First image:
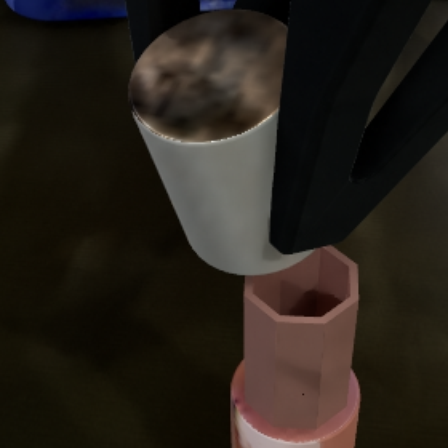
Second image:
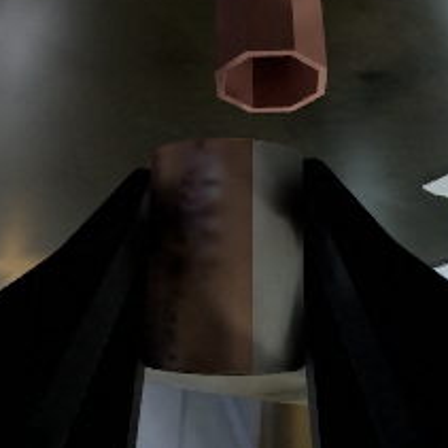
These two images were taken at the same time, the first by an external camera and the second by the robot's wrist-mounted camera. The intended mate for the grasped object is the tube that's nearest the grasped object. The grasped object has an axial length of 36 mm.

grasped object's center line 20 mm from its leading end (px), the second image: (225, 273)
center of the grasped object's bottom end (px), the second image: (227, 155)
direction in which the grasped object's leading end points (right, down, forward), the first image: [0.33, 0.55, 0.77]
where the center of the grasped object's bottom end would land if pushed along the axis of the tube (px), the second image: (227, 92)
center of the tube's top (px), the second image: (271, 83)
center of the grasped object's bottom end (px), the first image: (259, 212)
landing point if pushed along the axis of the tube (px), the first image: (259, 262)
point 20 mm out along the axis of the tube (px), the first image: (305, 198)
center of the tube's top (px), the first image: (301, 279)

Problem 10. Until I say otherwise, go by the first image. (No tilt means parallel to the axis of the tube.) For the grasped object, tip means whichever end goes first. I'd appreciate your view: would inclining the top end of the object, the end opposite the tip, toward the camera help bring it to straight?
No
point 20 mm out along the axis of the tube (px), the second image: (274, 187)

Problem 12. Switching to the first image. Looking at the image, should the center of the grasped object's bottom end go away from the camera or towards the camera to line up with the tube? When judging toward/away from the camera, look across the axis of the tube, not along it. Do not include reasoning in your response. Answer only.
towards

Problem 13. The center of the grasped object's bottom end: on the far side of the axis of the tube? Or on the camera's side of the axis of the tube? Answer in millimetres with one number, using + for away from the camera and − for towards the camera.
3.6
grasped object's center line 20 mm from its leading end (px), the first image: (235, 139)

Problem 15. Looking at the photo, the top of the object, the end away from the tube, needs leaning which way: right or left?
right
